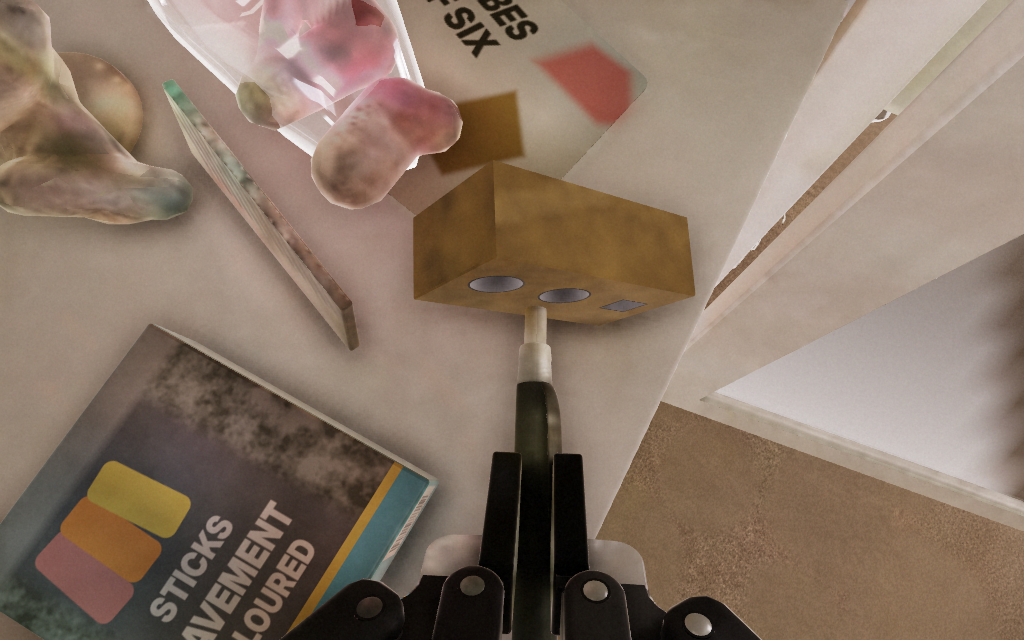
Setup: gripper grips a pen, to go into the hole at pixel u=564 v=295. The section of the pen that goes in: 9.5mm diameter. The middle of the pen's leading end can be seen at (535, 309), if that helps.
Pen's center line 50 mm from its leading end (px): (534, 490)
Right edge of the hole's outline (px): (589, 294)
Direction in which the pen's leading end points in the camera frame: [0.02, -0.94, 0.35]
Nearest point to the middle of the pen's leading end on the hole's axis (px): (564, 303)
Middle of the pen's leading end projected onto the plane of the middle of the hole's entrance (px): (535, 301)
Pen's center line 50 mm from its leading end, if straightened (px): (545, 491)
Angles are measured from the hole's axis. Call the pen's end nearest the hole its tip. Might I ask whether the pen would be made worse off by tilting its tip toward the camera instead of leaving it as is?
No
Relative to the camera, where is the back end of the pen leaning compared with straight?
Toward the camera
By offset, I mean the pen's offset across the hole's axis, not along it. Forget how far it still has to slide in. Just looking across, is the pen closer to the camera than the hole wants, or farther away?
farther away
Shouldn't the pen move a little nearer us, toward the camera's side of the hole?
Yes
